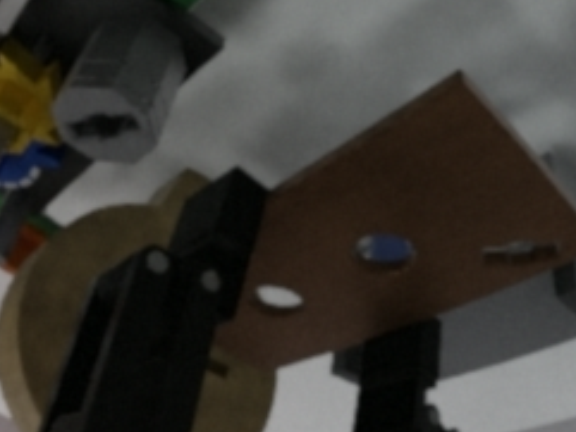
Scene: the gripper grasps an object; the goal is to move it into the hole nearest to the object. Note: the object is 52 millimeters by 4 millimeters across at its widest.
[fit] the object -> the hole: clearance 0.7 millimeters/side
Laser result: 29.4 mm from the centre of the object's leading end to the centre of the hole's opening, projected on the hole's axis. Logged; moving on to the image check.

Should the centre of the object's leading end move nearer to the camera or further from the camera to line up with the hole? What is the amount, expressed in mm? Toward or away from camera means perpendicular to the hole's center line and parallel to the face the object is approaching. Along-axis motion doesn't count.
Further, 7.6 mm
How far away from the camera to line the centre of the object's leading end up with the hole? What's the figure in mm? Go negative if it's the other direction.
7.6
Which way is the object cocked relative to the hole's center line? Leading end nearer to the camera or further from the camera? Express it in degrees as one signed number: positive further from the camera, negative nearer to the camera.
-1
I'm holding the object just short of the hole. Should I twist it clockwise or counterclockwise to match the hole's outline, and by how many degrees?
Counterclockwise, 4 degrees.
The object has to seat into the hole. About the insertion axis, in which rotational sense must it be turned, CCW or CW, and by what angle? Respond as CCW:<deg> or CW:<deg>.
CCW:4
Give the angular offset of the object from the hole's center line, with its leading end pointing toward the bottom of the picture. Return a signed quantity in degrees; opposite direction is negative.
1
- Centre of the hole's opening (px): (164, 343)
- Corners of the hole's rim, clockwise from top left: (96, 301), (229, 365), (226, 379), (91, 316)
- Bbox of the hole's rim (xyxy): [91, 301, 229, 379]
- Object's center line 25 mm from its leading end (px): (255, 305)
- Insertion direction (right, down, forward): [-0.61, 0.43, 0.66]
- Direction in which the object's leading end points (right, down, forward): [-0.62, 0.45, 0.64]
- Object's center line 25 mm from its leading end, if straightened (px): (254, 308)
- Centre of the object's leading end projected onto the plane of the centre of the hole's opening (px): (145, 348)
